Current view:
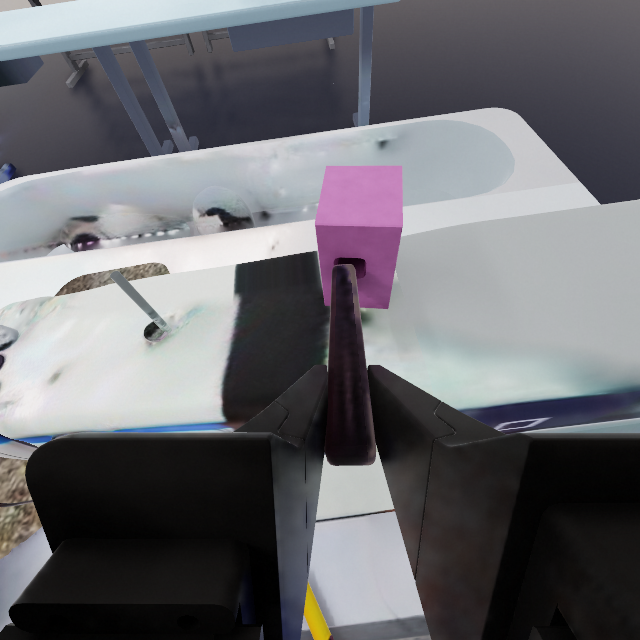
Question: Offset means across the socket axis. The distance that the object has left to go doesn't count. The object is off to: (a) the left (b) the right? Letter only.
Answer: a
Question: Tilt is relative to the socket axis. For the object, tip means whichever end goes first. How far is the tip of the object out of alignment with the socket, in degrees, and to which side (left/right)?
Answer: 5.5 degrees, left
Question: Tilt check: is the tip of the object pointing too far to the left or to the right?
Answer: left
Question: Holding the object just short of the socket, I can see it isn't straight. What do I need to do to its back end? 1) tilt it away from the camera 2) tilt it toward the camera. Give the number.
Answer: 1
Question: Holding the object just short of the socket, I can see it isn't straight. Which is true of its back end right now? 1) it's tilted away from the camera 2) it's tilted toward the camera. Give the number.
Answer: 2
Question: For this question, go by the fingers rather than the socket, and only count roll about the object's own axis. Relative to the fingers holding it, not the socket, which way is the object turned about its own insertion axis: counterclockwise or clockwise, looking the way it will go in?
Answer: Counterclockwise
